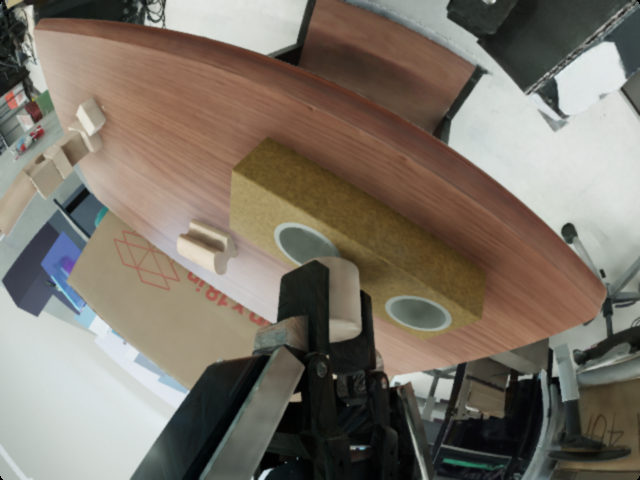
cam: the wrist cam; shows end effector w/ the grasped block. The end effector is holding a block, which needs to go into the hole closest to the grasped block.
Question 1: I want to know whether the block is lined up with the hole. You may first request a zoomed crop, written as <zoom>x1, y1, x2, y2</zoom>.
<zoom>230, 160, 420, 350</zoom>
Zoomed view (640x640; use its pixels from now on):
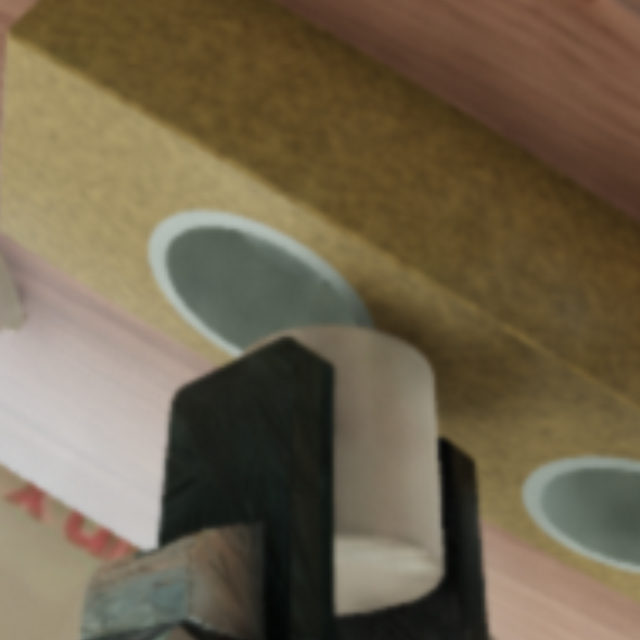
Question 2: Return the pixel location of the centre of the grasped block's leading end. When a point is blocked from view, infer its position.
[330, 381]
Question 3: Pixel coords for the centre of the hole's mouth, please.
[258, 303]
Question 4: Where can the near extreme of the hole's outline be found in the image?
[284, 247]
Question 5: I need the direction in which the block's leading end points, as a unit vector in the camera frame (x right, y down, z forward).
[0.02, -0.78, 0.63]
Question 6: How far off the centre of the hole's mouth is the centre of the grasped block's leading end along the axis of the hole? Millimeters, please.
6.6 mm
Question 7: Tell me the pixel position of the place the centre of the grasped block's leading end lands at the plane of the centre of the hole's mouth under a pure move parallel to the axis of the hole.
[349, 346]
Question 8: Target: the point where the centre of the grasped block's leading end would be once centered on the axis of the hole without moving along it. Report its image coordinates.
[238, 337]
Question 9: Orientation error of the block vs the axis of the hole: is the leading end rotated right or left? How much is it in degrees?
23 degrees left
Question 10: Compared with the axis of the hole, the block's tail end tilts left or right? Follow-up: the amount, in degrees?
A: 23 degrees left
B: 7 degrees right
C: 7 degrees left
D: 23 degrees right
D
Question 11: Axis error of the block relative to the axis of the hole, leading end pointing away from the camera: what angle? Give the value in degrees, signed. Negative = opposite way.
8
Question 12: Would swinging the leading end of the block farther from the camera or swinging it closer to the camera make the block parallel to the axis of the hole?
closer
